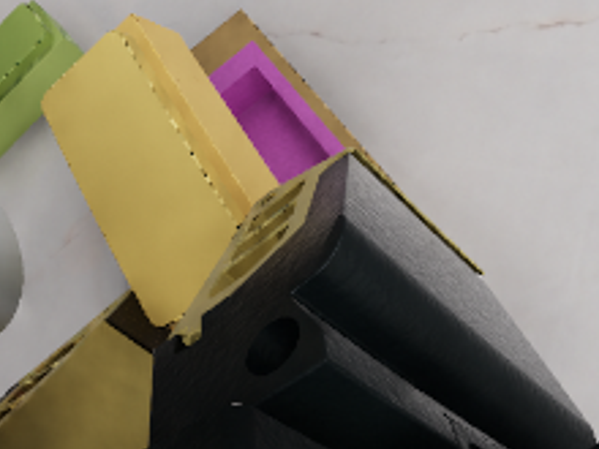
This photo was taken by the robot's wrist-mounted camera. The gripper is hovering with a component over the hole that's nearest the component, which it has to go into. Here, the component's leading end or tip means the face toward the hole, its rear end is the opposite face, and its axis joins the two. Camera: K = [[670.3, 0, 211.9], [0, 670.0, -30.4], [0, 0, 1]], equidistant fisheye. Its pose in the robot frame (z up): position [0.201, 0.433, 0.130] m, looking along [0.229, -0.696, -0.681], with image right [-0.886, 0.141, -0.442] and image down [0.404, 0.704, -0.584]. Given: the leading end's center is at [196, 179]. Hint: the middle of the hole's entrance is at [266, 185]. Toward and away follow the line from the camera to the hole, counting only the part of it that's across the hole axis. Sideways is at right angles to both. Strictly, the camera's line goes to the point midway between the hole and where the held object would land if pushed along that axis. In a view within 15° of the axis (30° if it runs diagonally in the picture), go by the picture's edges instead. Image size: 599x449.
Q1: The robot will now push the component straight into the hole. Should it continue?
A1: No. Swing the component's rear end 15 deg up in the image and 8 deg away from the camera, pivoting on its leading end. Twist it 5 deg counterclockwise, as seen from its rear end. Shift the component 10 mm up in the image. Then slide it straight in.

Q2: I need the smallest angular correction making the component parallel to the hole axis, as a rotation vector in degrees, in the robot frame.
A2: [16, -8, 0]

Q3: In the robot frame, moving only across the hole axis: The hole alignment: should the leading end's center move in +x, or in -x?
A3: -x

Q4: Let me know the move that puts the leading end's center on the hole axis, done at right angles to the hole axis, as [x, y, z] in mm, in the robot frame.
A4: [-7.6, -5.8, 0.0]

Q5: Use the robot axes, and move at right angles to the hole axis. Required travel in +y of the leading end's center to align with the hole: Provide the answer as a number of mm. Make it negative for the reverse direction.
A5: -6
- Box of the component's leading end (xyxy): [91, 32, 329, 335]
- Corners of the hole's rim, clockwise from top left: [162, 140], [255, 65], [397, 236], [279, 327]
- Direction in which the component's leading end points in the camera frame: [0.50, 0.32, 0.81]
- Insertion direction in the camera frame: [0.44, 0.58, 0.68]
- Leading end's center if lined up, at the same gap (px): [222, 146]
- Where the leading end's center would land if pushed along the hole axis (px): [243, 214]
